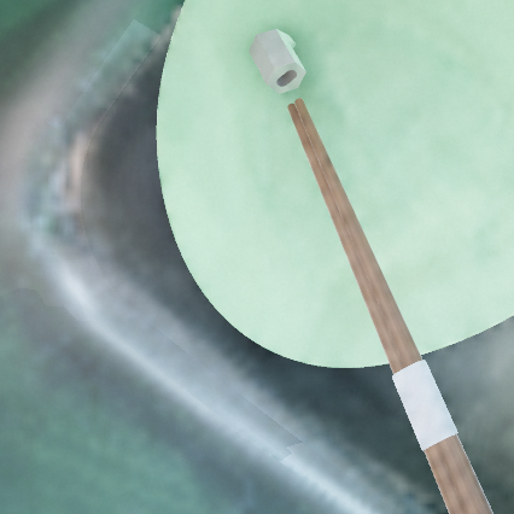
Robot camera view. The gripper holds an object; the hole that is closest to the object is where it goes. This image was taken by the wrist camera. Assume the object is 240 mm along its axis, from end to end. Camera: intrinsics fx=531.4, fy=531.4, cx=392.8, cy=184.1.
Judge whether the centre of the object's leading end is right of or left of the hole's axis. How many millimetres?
left, 2.1 mm

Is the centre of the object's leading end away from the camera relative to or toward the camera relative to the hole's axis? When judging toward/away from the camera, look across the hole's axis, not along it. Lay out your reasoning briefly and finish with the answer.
Leading end at (294, 103), hole at (286, 78)
Gap along the axis ≈ 17.8 mm
Pushed straight in, it lands at (279, 75)
Its miss has a component of 5.8 px toward the camera
Scale that way ≈ 1.61 px/mm
Offset = 5.8 / 1.61 = 3.6 mm
So: toward

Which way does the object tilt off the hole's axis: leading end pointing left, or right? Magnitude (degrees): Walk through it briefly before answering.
Leading end at (294, 103)
50 mm back along its center line: (335, 198)
If it were straight, that would be at (344, 193)
The difference has a component of 10.2 px left
At about 2.65 px/mm, that's 10.2 / 2.65 = 3.8 mm
Its back end leans asin(3.8 / 50) = 4° that way, so its leading end points right
So: right, 4°

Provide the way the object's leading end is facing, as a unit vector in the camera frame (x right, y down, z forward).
[-0.39, -0.79, 0.47]

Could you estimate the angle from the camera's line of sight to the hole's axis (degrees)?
47°
